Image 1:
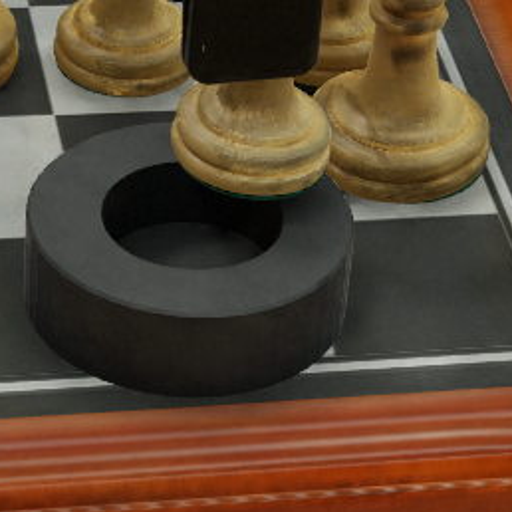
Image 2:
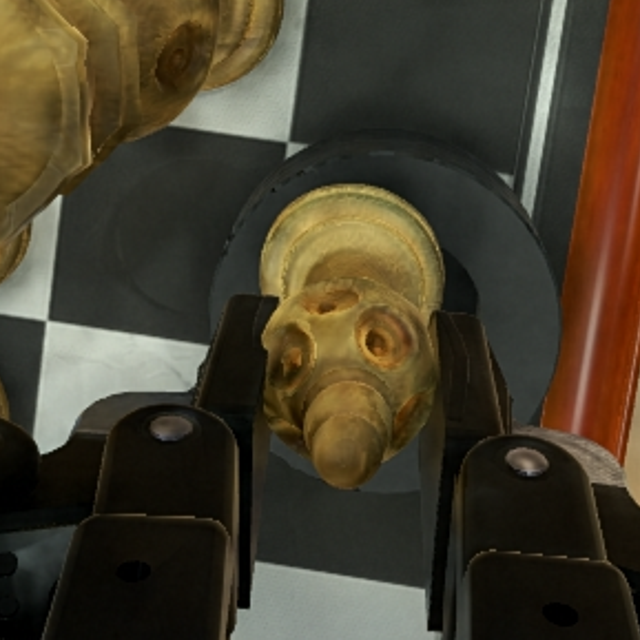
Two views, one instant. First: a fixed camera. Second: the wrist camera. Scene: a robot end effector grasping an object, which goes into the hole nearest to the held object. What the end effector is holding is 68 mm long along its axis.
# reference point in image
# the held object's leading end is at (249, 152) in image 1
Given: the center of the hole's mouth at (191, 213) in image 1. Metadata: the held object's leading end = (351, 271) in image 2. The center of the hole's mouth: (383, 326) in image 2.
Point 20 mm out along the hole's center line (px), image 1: (198, 120)
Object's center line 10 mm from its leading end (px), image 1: (256, 106)
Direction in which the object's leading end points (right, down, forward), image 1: [-0.15, 0.77, 0.62]
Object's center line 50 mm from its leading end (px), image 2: (347, 394)
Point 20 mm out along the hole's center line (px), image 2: (383, 377)
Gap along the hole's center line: 8 mm
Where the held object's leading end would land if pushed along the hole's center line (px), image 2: (352, 255)
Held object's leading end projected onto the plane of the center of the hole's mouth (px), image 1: (246, 188)
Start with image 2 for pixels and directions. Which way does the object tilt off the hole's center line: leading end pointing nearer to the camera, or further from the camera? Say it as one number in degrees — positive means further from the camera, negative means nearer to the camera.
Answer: 3
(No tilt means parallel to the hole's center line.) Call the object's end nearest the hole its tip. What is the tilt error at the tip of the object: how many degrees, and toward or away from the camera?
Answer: 3° away from the camera
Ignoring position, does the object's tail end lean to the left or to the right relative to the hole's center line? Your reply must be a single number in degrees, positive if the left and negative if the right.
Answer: -1
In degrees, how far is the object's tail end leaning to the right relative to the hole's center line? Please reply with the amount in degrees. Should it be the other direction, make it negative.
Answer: 1
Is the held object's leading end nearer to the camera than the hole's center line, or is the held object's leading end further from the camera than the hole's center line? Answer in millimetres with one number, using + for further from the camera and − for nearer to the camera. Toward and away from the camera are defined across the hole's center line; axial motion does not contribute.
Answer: -12
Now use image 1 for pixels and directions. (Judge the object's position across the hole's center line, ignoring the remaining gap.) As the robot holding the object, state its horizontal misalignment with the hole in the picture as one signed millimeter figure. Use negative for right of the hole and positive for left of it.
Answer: -9 mm
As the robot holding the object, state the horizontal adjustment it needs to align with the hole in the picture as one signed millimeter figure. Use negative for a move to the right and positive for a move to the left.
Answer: +9 mm
